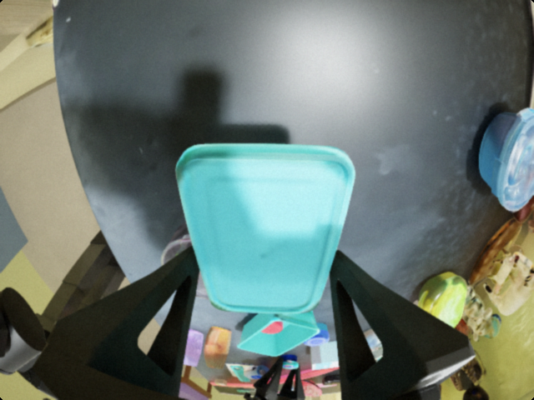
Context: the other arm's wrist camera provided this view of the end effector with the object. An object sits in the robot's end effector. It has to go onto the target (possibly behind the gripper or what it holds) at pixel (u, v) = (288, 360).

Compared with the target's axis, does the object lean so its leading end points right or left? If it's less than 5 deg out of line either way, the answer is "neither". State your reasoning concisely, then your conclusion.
Leading end at (289, 363)
10 mm back along its center line: (288, 368)
If it were straight, that would be at (289, 368)
The difference has a component of 0.8 px left
At about 0.53 px/mm, that's 0.8 / 0.53 = 1.5 mm
Its back end leans asin(1.5 / 10) = 9° that way, so its leading end points right
=> right
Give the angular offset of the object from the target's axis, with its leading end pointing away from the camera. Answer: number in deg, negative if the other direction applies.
3
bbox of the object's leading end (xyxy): [280, 360, 298, 366]
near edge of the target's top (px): (288, 357)
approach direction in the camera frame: [0.03, -0.51, 0.86]
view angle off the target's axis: 71 deg
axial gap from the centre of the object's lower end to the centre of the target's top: 7.1 mm
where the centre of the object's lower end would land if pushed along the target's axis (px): (289, 360)
